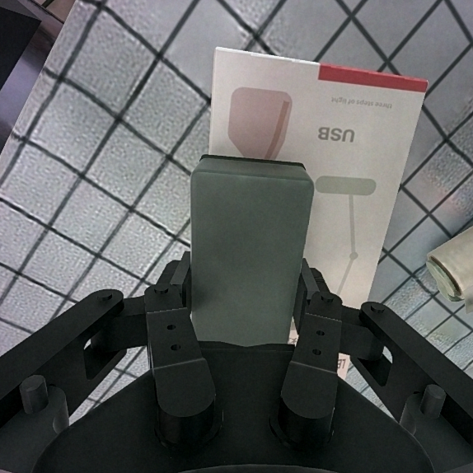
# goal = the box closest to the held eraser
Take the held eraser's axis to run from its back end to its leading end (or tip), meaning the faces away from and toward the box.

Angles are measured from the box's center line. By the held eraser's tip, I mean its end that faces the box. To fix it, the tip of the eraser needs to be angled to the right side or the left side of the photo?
It needs to be angled to the left side.
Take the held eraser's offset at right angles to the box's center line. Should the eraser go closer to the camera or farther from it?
Farther
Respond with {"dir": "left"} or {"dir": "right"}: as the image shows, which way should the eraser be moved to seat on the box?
{"dir": "right"}
